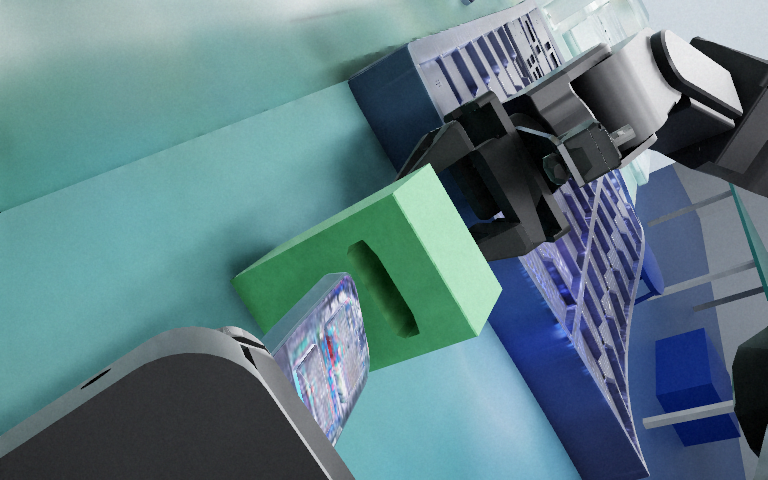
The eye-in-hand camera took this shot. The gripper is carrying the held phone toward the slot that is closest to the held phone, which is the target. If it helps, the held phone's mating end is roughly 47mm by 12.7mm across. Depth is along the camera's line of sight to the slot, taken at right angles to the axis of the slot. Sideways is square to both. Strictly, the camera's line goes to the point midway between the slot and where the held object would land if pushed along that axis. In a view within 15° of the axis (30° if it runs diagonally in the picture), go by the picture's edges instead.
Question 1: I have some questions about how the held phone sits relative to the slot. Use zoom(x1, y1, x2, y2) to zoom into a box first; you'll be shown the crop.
zoom(240, 180, 540, 480)
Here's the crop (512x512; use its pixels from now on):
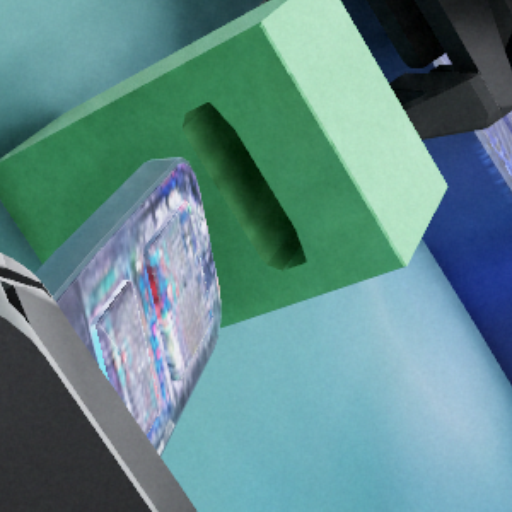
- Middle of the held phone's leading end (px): (192, 237)
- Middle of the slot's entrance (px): (244, 189)
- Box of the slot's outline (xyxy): [182, 106, 303, 269]
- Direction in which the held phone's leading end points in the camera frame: [0.24, -0.30, 0.92]
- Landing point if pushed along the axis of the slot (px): (235, 190)
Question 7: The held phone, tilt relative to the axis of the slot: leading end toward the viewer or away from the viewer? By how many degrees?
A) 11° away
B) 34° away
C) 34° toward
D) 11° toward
A
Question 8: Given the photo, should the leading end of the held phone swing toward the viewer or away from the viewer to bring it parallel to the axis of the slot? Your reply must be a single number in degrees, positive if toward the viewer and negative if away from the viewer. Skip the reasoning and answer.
11
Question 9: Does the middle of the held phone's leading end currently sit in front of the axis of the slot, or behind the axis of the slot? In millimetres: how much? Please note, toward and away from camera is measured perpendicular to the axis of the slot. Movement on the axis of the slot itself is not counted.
Behind, 2 mm
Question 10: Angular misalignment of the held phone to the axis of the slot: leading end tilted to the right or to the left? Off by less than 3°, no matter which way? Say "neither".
Left
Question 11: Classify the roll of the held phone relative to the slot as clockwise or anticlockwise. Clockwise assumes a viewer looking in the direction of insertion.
Clockwise
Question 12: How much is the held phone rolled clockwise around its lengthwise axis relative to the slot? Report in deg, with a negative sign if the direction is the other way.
21
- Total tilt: 12°
